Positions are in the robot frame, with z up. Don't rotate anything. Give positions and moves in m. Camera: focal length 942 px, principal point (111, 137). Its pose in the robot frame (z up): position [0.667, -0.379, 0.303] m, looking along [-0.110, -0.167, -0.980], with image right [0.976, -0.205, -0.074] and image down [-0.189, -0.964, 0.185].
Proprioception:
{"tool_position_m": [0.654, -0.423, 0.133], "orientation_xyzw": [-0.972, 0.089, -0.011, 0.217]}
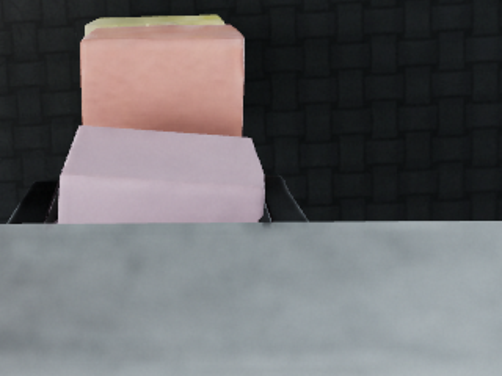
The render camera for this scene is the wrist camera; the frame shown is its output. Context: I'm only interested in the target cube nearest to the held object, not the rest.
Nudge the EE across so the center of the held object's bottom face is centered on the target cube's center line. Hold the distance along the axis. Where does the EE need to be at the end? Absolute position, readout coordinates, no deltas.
[0.658, -0.407, 0.133]
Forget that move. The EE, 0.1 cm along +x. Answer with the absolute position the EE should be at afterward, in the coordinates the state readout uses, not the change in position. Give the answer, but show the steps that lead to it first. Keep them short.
Now at [0.654, -0.423, 0.133]
Move by [0.001, 0.000, 0.000]
x: 0.654 + 0.001 = 0.655
y: -0.423 + 0.000 = -0.423
z: 0.133 + 0.000 = 0.133
=> [0.655, -0.423, 0.133]
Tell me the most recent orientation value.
[-0.972, 0.089, -0.011, 0.217]
